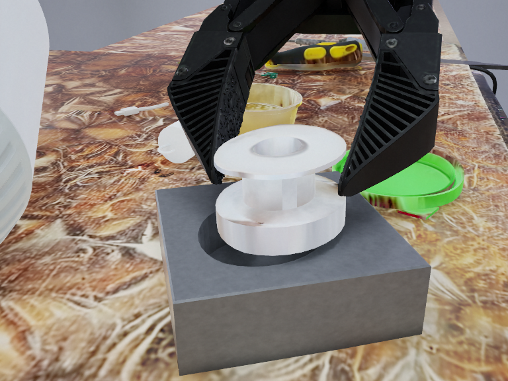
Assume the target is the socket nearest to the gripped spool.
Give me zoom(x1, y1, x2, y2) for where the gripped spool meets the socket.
zoom(130, 60, 390, 320)
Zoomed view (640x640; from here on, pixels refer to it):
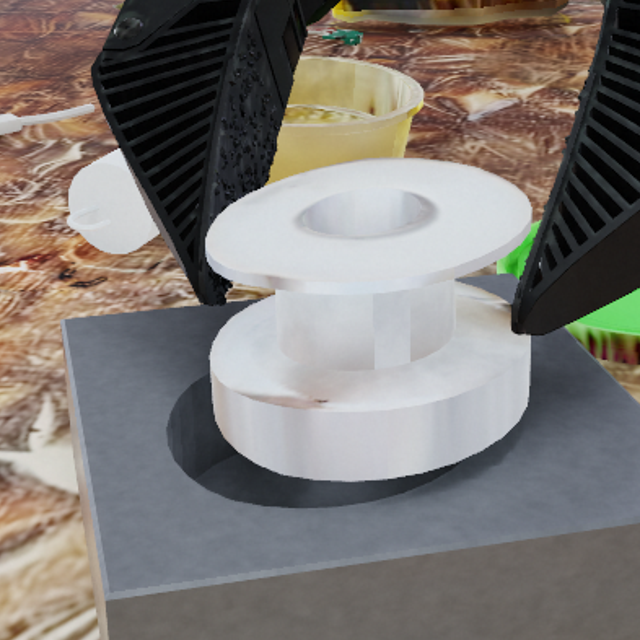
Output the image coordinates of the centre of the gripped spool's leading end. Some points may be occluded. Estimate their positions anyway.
(363, 390)
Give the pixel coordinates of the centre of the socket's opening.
(317, 419)
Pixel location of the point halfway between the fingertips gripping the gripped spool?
(349, 365)
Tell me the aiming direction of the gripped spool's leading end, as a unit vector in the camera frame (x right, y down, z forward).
[0.04, 0.90, 0.44]
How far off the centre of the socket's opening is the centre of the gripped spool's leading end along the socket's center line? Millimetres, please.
5.4 mm
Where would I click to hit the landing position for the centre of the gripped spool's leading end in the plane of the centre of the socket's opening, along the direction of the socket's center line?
(363, 420)
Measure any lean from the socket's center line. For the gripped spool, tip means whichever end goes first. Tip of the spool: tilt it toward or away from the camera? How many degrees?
Toward, 2°
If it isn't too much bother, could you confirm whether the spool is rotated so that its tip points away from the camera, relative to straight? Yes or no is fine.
Yes
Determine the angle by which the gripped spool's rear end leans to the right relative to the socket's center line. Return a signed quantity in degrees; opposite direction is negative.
-2
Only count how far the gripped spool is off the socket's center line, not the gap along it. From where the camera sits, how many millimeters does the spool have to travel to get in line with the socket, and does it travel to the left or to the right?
7.5 mm, to the left
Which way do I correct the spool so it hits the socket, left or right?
left
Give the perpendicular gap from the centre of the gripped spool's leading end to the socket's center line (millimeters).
7.5 mm
